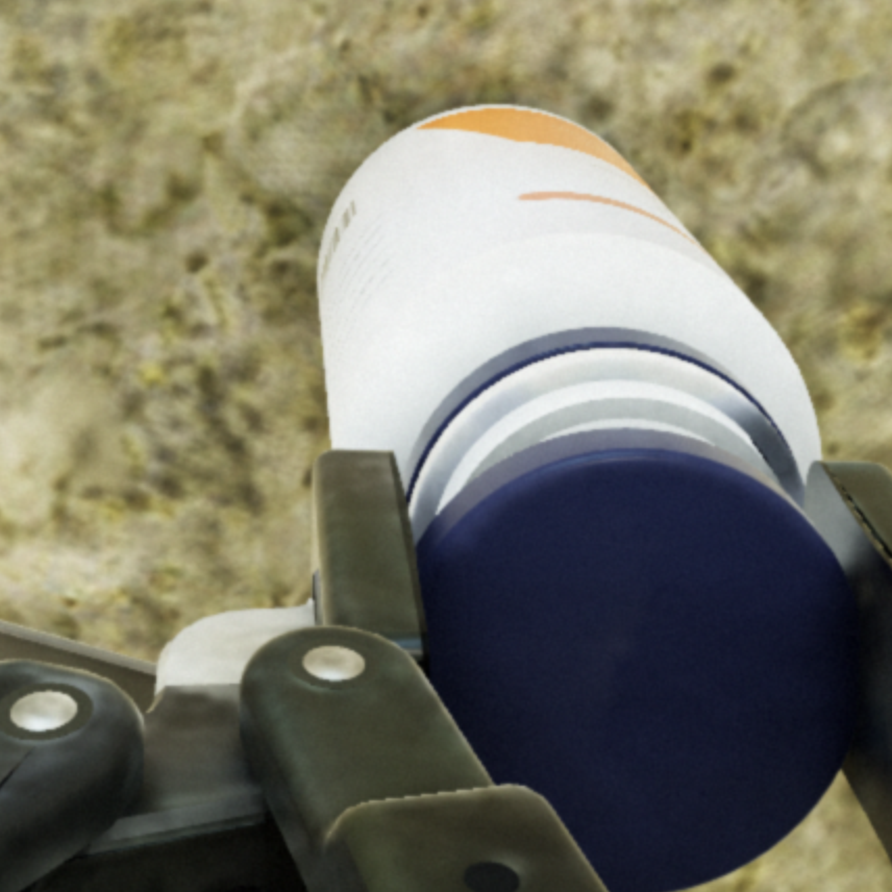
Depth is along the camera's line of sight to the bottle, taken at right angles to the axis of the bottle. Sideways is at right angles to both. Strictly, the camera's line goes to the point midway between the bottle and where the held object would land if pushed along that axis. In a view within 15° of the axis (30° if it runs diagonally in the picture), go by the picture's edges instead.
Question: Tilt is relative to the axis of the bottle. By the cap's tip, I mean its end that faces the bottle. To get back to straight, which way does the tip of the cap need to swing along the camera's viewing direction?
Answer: Toward the camera

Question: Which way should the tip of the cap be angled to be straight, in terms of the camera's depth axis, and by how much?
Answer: Toward the camera, 2°

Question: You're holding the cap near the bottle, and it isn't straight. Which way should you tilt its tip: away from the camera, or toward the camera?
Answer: toward

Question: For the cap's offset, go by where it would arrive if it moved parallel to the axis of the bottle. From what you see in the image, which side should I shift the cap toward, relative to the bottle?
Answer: The right

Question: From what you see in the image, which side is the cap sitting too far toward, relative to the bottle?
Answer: The left
